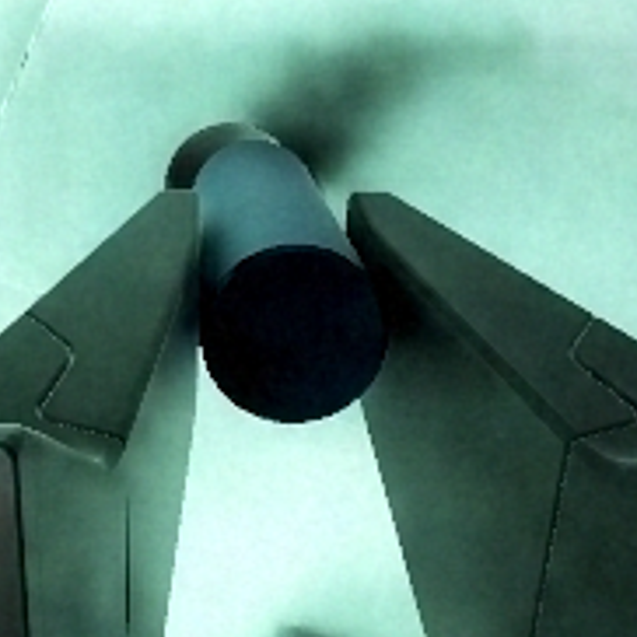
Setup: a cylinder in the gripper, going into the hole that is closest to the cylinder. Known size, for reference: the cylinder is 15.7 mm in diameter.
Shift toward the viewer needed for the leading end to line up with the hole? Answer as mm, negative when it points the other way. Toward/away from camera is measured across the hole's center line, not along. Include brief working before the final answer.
Leading end at [253, 199], hole at [230, 186]
Gap along the axis ≈ 3.3 mm
Pushed straight in, it lands at [251, 192]
Its miss has a component of 11.0 px away from the viewer
Scale that way ≈ 7.37 px/mm
Offset = 11.0 / 7.37 = 1.5 mm
Answer: 1.5
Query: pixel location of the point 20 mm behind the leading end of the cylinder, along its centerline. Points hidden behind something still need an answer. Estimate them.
[266, 242]
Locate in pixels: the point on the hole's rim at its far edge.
[245, 246]
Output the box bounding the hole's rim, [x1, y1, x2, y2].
[166, 123, 294, 247]
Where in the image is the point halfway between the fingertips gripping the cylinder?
[261, 239]
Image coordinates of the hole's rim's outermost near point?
[215, 124]
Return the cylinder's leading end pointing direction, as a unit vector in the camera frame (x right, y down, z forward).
[-0.02, -0.17, 0.99]
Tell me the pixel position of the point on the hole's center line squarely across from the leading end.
[231, 193]
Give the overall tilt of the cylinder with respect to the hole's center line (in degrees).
3
